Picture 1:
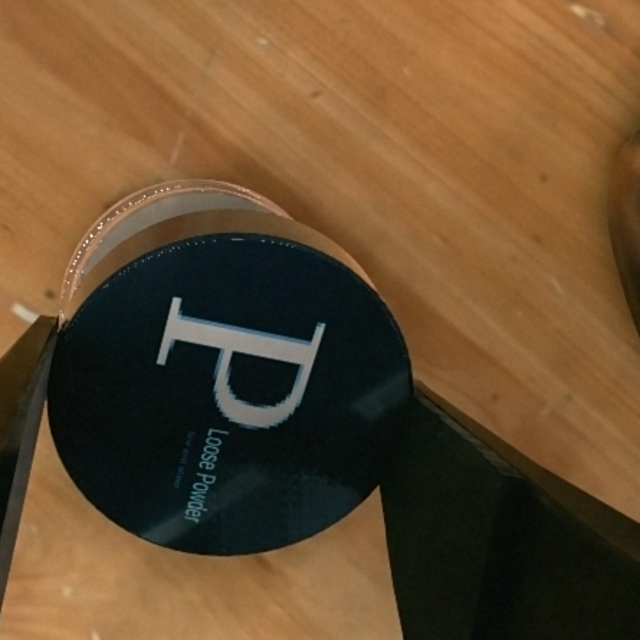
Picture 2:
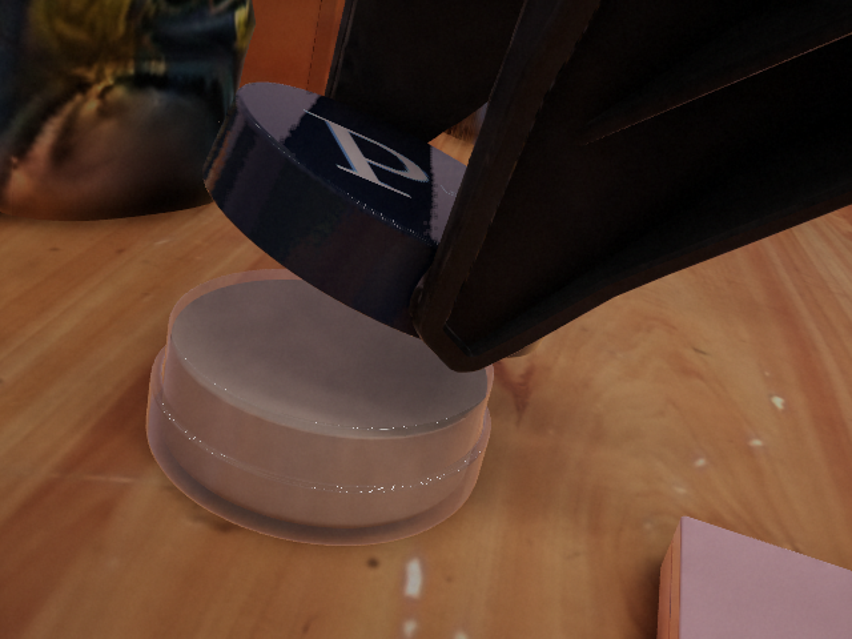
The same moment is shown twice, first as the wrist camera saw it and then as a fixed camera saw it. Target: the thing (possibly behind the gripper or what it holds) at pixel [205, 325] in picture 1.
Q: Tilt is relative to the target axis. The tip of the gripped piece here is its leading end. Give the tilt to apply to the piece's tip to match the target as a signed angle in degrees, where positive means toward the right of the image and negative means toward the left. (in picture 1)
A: -5.2°
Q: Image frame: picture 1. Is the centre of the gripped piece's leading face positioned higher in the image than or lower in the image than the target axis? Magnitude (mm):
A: Lower, 5 mm
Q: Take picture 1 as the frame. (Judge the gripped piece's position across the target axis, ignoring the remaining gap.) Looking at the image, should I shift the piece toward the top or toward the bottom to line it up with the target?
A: Shift it toward the top of the image.
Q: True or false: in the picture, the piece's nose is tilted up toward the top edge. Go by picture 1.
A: True
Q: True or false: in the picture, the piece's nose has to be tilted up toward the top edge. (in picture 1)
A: False
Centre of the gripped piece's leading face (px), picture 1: [223, 369]
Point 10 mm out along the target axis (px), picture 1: [213, 334]
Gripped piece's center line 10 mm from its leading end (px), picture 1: [228, 396]
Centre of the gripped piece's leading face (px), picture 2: [379, 247]
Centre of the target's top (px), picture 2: [336, 337]
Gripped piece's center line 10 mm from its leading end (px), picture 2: [406, 197]
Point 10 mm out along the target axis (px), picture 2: [346, 286]
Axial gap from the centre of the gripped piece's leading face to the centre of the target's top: 17 mm
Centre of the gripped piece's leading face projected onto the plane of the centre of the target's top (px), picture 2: [361, 334]
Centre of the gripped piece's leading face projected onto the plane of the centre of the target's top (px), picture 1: [208, 350]
